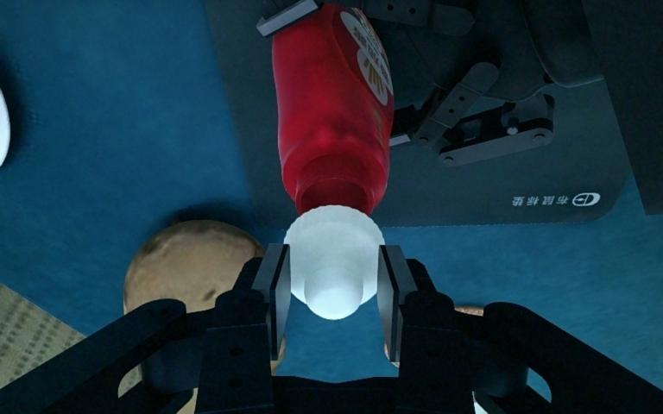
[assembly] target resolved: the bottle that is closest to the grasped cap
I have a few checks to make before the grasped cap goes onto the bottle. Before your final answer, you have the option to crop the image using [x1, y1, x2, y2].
[220, 70, 480, 330]
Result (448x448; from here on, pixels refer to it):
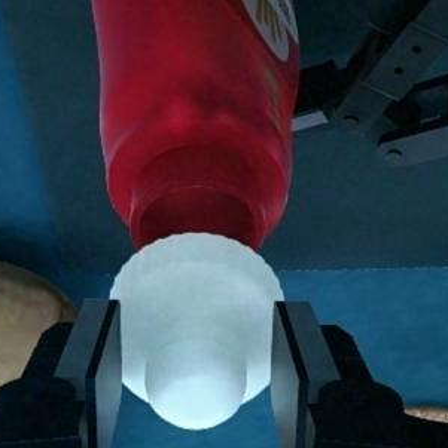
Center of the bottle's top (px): [197, 231]
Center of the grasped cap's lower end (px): [196, 310]
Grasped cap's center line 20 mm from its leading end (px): [195, 363]
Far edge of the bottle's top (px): [197, 278]
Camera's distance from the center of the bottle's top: 17.4 cm
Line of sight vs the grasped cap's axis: 32 degrees
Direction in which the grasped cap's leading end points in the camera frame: [0.01, -0.44, 0.90]
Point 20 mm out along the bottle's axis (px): [196, 300]
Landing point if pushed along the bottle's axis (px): [196, 270]
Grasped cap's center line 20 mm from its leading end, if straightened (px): [195, 385]

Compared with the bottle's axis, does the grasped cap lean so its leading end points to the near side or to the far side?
Far side

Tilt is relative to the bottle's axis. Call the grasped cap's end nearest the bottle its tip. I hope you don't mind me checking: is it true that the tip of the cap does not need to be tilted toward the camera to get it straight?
No

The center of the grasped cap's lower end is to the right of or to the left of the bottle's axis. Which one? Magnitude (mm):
0 mm

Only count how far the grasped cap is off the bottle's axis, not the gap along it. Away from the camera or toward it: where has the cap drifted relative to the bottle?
Away from it
